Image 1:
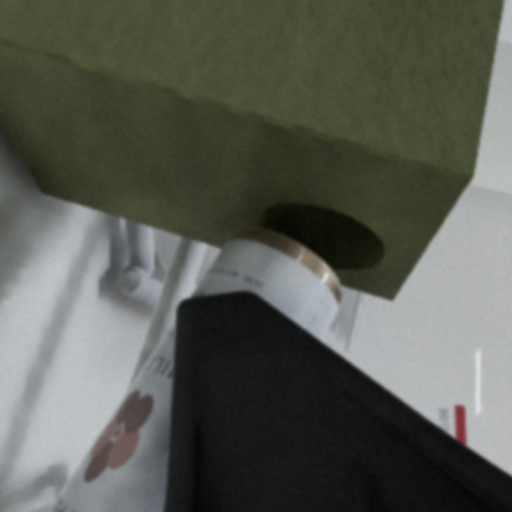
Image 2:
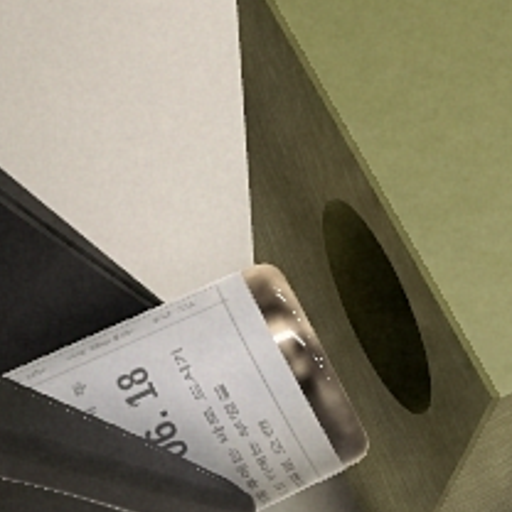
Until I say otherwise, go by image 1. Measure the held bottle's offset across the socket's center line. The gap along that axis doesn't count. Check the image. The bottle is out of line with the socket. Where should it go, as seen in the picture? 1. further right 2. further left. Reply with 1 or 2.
1

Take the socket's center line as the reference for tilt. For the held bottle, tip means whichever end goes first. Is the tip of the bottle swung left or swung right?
It's swung right.

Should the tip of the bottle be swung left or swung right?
It should be swung left.

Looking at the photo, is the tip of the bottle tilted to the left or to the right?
To the right.

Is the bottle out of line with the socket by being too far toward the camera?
No
